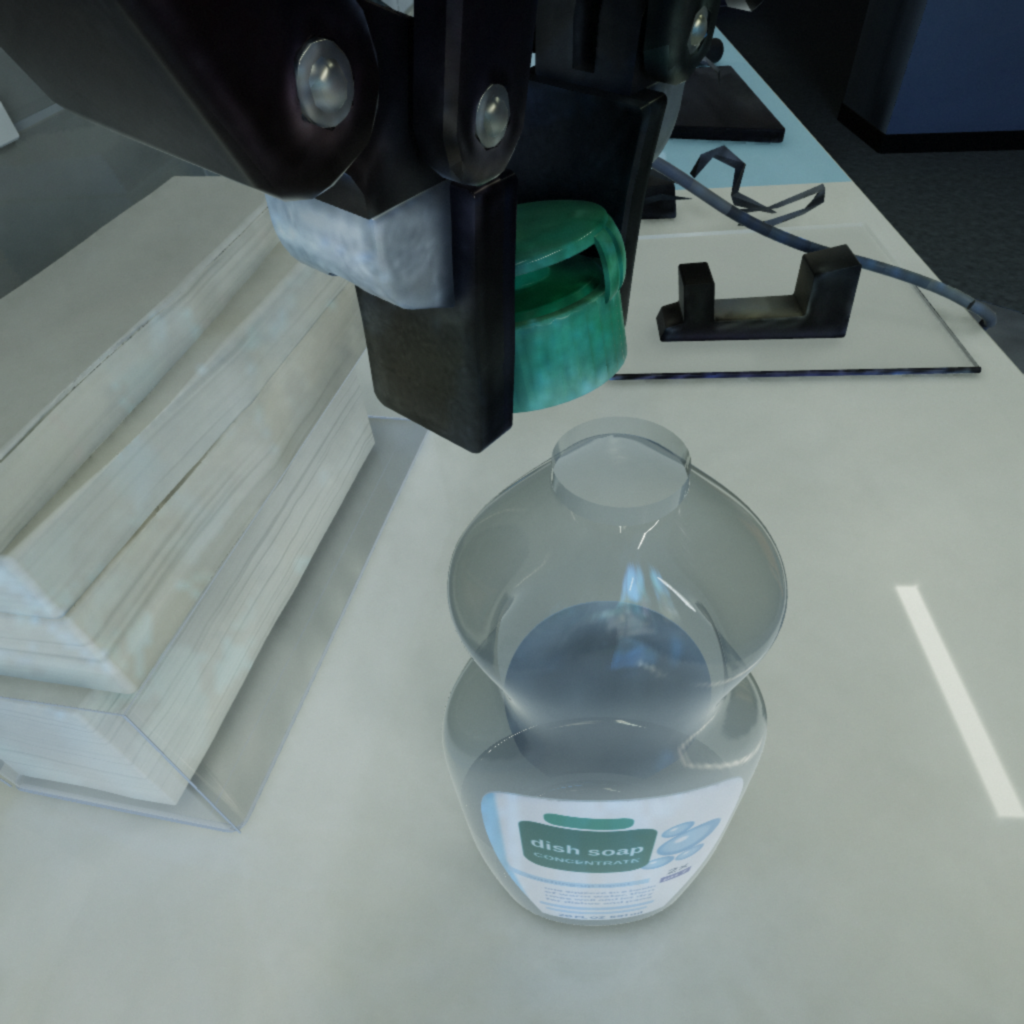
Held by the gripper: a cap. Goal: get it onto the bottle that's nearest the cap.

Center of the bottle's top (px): x=619, y=477
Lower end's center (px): x=534, y=365
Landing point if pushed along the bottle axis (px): x=538, y=454
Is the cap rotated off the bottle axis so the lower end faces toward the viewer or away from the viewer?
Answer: Toward
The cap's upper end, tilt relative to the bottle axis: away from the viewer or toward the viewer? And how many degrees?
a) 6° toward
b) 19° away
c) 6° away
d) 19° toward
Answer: c
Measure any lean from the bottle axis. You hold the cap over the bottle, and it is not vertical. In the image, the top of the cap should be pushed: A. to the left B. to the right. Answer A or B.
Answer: B
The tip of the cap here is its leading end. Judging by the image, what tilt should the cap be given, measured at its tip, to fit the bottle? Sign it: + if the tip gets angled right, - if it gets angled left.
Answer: -9°
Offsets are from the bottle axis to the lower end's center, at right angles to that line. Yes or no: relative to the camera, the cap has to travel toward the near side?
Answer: Yes
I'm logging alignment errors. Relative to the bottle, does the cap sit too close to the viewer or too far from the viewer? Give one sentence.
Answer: It sits too far from the viewer.
